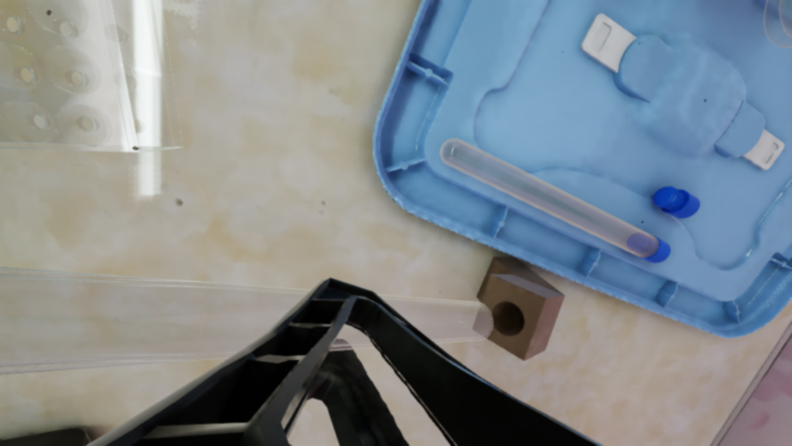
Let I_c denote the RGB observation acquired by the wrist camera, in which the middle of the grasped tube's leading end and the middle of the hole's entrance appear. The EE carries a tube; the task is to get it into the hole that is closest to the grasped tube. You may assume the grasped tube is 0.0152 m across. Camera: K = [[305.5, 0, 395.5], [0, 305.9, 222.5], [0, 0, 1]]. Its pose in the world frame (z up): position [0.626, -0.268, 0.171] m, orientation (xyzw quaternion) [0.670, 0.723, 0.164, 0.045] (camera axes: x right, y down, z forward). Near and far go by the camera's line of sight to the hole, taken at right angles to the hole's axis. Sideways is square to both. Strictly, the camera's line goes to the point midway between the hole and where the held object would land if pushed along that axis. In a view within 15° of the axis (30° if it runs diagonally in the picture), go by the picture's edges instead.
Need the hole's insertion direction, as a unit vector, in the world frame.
[0.26, 0.80, -0.53]
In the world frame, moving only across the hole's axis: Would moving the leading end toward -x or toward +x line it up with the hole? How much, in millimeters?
+x, 1.2 mm
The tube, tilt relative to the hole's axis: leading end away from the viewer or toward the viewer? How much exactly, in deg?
toward, 1 degree
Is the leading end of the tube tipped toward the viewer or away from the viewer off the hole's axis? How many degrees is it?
toward, 1 degree
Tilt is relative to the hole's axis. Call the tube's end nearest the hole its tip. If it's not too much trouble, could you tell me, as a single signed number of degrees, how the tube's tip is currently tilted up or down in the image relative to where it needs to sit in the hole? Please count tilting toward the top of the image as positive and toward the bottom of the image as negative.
-6°
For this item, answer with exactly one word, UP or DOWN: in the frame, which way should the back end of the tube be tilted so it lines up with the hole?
DOWN
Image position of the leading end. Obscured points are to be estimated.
x=476, y=320
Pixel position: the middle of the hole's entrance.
x=507, y=318
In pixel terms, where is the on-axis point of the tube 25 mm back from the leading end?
x=439, y=320
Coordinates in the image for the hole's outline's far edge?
x=492, y=321
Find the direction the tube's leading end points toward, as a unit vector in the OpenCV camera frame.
[0.71, 0.22, 0.67]
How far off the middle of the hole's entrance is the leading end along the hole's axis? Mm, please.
28.0 mm
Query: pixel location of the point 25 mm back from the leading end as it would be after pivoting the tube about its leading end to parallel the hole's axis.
x=441, y=327
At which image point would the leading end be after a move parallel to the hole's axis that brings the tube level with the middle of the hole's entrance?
x=505, y=314
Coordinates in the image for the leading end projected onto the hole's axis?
x=478, y=325
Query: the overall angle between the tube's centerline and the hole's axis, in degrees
6 degrees
